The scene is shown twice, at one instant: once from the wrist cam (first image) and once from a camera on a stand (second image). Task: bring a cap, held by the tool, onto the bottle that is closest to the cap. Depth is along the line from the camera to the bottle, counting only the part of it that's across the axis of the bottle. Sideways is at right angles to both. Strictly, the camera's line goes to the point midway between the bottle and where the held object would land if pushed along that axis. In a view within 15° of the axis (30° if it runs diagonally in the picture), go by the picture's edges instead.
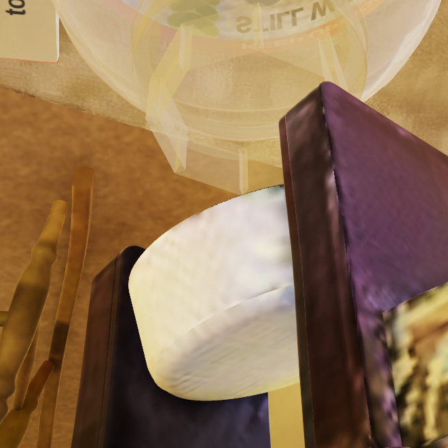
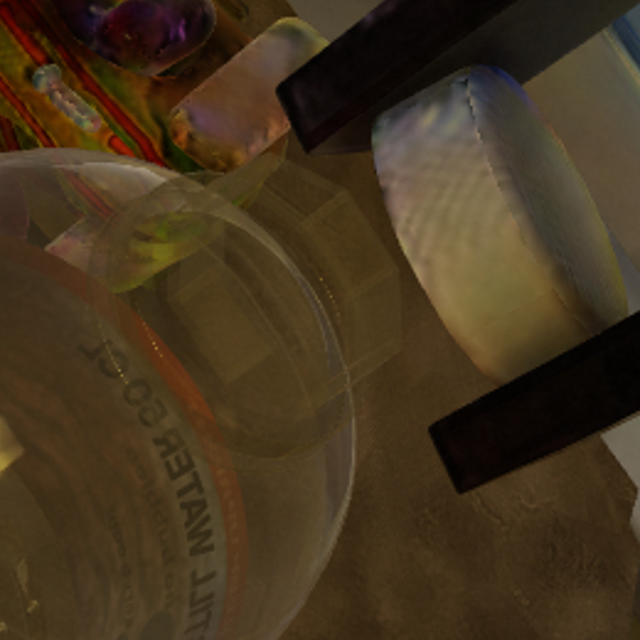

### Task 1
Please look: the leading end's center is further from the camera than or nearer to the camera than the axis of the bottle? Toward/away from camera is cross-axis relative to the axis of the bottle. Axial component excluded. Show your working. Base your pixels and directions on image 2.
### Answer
Image 2: leading end at (458, 255), bottle at (311, 268)
Image 1: leading end at (260, 252), bottle at (250, 124)
Let g be the gap along the axis, d the offset away from image 2's camera, and s the offset downward in image 2
s ≈ 6.7 mm
In image 2 it looks 11.7 mm out along the axis: 0.76 g + 0.65 d - 0.02 s = 11.7
In image 1 it looks 0.7 mm across the axis (right is positive): 0.89 d - 0.45 s = 0.7
Solving: g = 12.0 mm, d = 4.2 mm
So: Further
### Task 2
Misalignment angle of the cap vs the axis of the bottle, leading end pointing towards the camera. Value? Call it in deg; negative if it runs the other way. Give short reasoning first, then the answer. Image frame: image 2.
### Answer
If it were straight, the cap would be seen about 53° from end-on
It's seen about 74° from end-on
Its tail end leans 74 - 53 = 21° further from the camera, so its leading end points nearer to the camera
So: 21
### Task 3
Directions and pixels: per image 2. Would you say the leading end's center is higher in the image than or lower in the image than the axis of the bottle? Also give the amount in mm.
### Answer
6.7 mm lower
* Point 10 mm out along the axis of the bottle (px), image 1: (252, 188)
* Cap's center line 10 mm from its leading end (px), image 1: (288, 340)
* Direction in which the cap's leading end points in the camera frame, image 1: [-0.28, -0.76, 0.59]
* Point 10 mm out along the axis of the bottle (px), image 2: (379, 219)
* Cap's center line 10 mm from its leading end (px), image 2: (551, 205)
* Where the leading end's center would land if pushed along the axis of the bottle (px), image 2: (375, 311)
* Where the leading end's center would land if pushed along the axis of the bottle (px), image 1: (257, 172)
